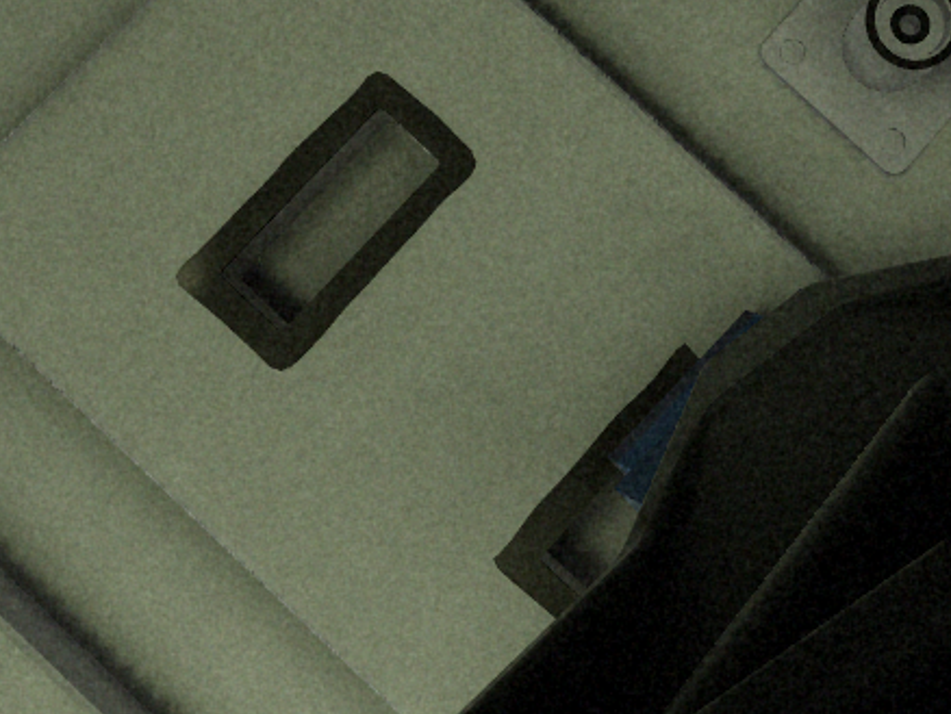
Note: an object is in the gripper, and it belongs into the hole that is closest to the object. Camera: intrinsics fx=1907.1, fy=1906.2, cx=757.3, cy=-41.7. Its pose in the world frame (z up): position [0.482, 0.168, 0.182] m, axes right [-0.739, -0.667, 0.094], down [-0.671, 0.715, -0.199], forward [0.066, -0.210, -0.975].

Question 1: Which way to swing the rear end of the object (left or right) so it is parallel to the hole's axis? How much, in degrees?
left, 18 degrees
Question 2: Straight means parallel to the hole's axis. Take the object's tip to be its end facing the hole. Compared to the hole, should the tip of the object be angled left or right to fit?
Right.
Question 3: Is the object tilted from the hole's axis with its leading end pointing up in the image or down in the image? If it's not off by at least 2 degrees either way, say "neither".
up
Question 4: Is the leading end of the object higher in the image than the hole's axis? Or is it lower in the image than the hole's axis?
higher
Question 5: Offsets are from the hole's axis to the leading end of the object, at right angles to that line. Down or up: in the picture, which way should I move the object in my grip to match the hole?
down
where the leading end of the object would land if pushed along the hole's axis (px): (705, 414)
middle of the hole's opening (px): (657, 514)
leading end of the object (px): (709, 416)
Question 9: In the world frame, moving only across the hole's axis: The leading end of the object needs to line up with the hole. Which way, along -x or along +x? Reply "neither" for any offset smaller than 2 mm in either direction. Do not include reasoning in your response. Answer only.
-x
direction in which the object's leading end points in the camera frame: [-0.39, 0.05, 0.92]
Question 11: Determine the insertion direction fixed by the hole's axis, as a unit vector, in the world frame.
[0.00, 0.00, -1.00]
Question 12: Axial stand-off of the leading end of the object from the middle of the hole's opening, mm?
Can't tell exactly when looking along the axis: roughly 0 to 14 mm. A side view would help.
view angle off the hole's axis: 5 degrees
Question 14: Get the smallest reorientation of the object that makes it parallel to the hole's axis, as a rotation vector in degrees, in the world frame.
[-6, 19, 0]
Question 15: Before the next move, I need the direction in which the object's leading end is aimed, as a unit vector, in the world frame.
[0.32, 0.10, -0.94]
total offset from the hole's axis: 9 mm
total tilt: 20 degrees
